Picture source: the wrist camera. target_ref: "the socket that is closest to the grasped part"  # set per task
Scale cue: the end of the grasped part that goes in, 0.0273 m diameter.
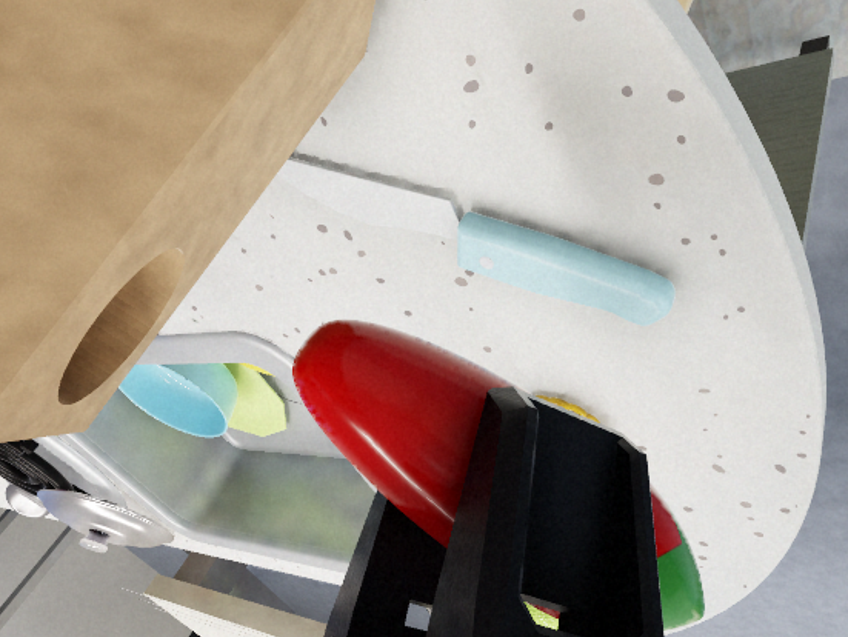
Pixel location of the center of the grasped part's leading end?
(304, 341)

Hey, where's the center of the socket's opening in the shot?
(125, 326)

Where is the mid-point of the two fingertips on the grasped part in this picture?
(507, 436)

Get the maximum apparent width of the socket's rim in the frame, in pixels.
194 px

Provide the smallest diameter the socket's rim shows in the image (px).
49 px

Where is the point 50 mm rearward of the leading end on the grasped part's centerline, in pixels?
(546, 509)

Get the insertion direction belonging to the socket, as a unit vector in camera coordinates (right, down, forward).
[-0.81, -0.56, -0.16]

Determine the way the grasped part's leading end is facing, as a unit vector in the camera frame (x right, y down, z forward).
[-0.78, -0.57, -0.27]

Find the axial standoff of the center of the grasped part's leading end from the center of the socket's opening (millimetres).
25 mm

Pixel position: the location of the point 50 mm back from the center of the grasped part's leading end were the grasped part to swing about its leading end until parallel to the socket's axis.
(561, 512)

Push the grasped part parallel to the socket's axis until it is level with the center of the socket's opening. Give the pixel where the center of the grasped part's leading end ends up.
(159, 245)

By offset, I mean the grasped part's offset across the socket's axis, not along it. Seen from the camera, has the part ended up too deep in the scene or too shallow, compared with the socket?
Too shallow

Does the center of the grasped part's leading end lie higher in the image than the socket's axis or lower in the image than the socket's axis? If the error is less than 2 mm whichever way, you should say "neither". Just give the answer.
Higher

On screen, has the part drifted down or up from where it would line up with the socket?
Up

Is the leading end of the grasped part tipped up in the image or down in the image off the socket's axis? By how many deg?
Up, 0.7°

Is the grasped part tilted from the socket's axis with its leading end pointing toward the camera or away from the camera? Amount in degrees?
Toward, 6.5°

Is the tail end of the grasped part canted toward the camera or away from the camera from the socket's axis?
Away
